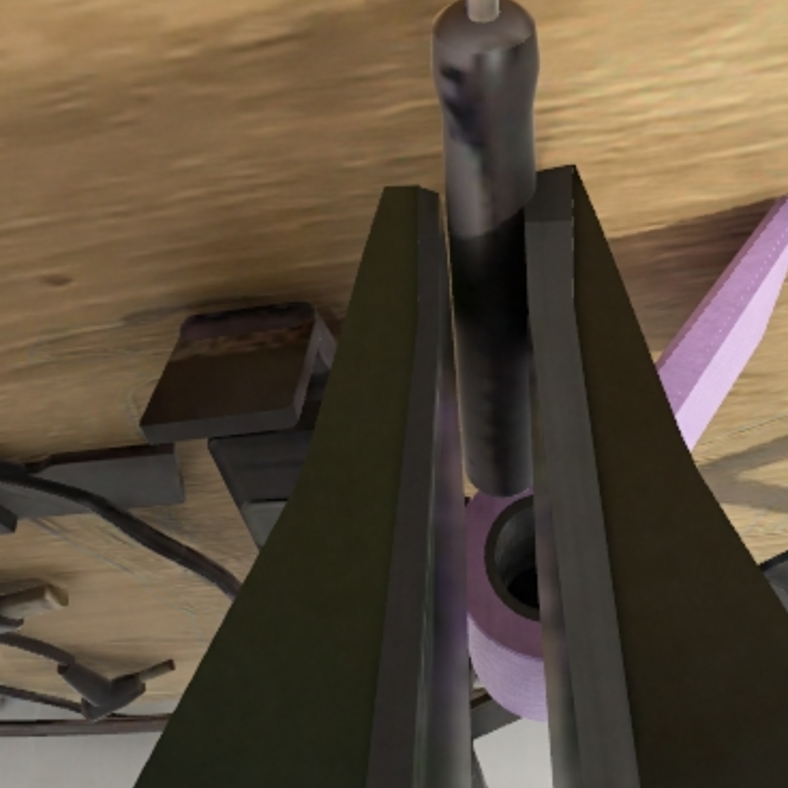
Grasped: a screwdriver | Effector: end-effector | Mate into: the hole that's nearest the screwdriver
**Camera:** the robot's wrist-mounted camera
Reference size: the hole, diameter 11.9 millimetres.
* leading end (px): x=502, y=468
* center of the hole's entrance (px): x=547, y=555
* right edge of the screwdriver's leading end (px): x=541, y=468
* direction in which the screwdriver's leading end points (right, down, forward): [0.06, 0.75, 0.66]
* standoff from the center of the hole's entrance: 14.6 mm
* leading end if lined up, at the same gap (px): x=548, y=514
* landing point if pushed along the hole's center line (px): x=505, y=512
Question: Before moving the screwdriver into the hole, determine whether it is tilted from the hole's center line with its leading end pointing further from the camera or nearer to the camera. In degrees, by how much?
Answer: 12.3° nearer
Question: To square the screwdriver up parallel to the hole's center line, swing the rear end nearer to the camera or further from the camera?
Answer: nearer
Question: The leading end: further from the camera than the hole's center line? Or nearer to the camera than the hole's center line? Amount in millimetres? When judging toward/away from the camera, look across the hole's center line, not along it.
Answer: 5.0 mm further
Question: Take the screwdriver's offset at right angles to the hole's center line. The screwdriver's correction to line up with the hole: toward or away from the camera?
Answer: Toward
